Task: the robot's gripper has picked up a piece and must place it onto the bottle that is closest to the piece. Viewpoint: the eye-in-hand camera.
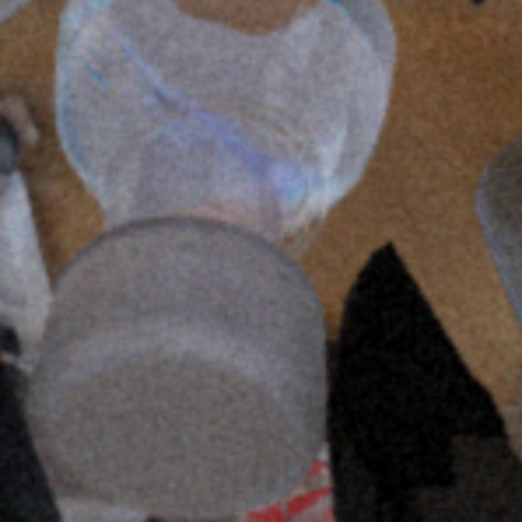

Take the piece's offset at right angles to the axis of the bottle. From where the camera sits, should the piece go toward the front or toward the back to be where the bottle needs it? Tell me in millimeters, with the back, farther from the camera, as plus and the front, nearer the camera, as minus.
+6.1 mm
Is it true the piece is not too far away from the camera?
Yes
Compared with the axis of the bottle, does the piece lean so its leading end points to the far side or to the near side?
Far side
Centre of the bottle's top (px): x=191, y=270
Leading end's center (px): x=187, y=323
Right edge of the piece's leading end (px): x=321, y=336
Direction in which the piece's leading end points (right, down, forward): [0.00, -0.38, 0.92]
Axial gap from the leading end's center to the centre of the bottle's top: 15.6 mm
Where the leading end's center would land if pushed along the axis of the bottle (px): x=195, y=234
